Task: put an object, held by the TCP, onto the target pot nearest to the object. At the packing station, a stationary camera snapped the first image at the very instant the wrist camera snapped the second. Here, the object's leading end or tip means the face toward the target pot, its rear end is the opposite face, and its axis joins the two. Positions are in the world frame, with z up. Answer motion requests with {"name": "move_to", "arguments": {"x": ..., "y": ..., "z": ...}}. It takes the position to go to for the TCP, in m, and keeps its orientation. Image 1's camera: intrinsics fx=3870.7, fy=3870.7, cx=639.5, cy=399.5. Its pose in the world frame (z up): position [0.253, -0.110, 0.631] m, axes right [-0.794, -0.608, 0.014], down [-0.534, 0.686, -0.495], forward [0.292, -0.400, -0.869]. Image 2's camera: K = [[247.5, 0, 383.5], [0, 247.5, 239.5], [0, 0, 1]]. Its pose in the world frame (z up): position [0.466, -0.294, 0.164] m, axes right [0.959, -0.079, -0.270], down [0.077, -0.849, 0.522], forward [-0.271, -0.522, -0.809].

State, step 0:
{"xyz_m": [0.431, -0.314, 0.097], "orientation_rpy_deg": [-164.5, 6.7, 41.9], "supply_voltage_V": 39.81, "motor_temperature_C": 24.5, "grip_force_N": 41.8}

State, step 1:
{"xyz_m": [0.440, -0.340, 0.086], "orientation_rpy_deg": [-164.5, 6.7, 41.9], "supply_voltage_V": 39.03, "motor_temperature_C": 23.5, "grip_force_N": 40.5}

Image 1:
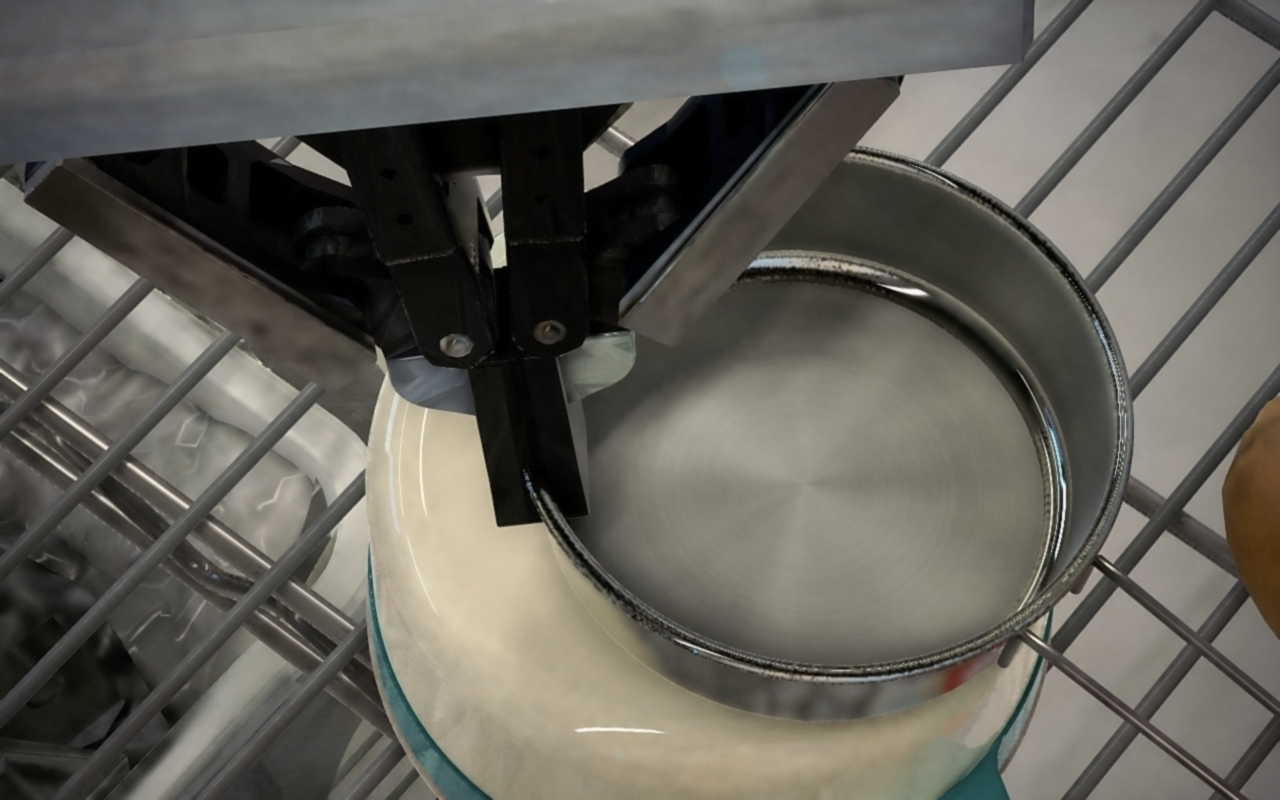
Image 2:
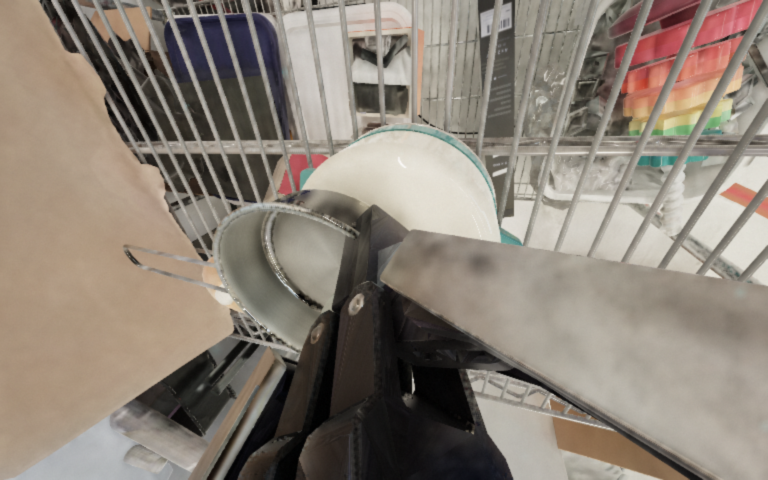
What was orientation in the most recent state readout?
[-164.5, 6.7, 41.9]
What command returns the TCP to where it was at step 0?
{"name": "move_to", "arguments": {"x": 0.431, "y": -0.314, "z": 0.097}}
